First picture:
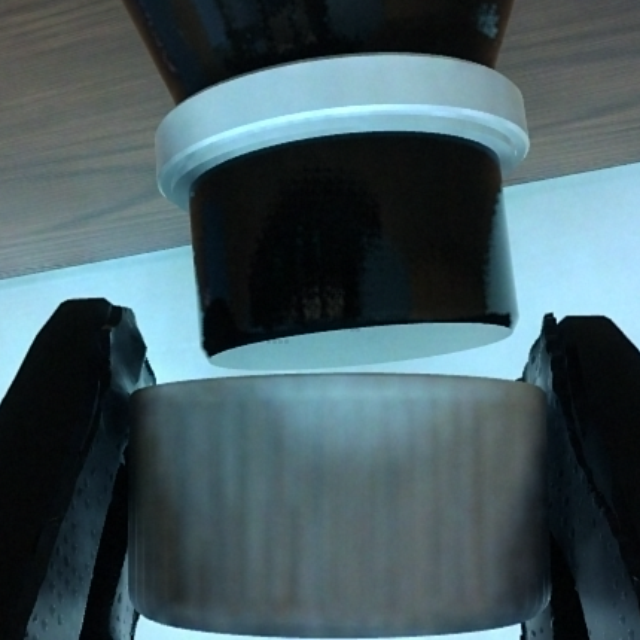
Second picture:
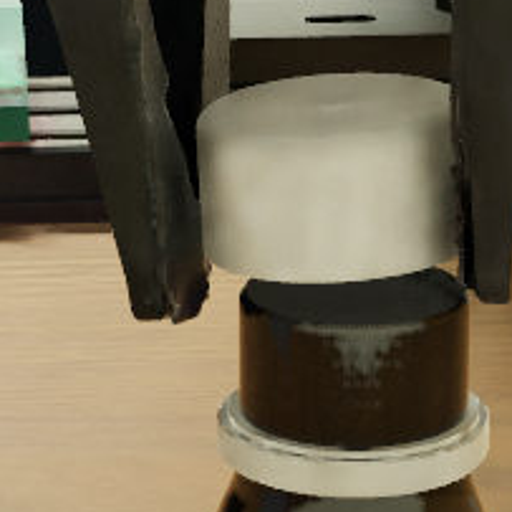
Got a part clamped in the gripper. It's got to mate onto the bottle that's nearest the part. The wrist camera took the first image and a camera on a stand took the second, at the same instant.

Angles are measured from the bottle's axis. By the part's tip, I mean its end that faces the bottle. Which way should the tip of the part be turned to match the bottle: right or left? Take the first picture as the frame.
Left
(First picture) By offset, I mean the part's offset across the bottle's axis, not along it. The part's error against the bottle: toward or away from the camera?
Toward
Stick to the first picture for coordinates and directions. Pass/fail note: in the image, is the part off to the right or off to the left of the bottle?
Off to the left
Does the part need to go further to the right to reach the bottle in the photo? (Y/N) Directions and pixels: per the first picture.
Y
